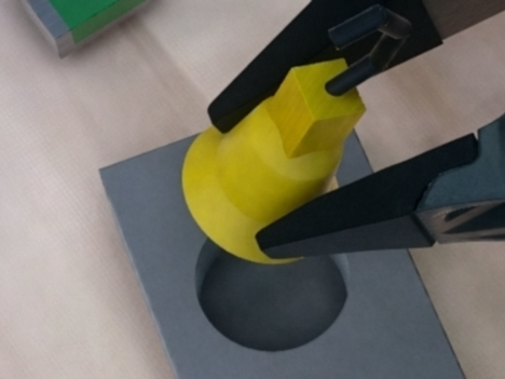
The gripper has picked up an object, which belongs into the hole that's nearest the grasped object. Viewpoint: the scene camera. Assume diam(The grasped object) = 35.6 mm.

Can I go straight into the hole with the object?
Not yet. Swing the object's top 19 degrees left and 5 degrees closer to the camera, pivoting on its leading end. Shift the object 1.2 mm right and 7.2 mm closer to the camera. Then guide it straight in.
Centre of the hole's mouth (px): x=272, y=276
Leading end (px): x=261, y=188
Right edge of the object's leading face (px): x=339, y=196
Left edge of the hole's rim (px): x=194, y=281
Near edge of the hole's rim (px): x=276, y=351
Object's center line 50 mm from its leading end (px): x=341, y=70
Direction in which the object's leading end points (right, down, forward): [-0.33, 0.41, 0.85]
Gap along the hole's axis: 37.8 mm
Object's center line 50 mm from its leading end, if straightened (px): x=255, y=87
